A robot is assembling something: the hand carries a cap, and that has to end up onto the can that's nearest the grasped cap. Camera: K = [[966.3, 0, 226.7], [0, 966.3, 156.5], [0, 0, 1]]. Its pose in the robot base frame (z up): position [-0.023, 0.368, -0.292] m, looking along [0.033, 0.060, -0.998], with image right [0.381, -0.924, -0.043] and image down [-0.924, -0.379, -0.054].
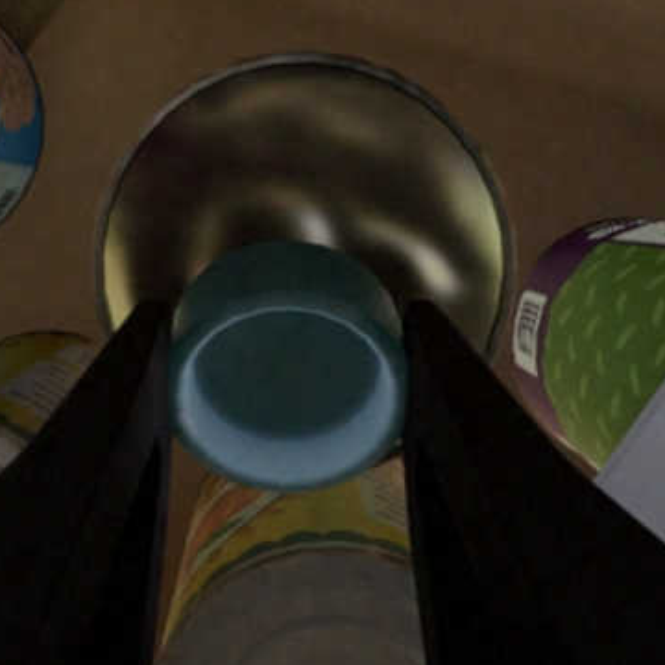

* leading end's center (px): (285, 340)
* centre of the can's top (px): (301, 261)
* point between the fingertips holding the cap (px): (285, 338)
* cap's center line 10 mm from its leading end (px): (286, 391)
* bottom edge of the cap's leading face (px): (285, 432)
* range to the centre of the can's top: 13.1 cm
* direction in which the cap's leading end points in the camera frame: [0.04, -0.40, 0.92]
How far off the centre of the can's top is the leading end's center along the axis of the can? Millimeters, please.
Can't tell exactly when looking along the axis: about 6 to 21 mm. A look from the side would settle it.
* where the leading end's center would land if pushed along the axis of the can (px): (284, 328)
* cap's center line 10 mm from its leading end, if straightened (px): (287, 352)
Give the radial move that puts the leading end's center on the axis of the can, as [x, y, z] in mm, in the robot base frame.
[9.2, 1.2, 0.0]
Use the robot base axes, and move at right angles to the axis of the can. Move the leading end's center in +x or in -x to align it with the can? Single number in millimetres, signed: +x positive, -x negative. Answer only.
9.2
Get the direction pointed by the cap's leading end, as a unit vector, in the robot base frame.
[0.42, 0.17, -0.89]
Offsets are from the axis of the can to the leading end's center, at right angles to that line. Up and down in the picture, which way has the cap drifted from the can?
Down
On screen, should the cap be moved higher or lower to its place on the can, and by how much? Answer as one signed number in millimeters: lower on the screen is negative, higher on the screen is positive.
+9.0 mm
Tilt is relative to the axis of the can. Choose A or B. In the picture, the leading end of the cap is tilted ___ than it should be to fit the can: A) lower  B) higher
B
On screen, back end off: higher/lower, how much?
Lower, 27°
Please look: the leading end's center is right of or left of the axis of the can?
left
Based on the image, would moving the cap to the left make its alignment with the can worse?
Yes
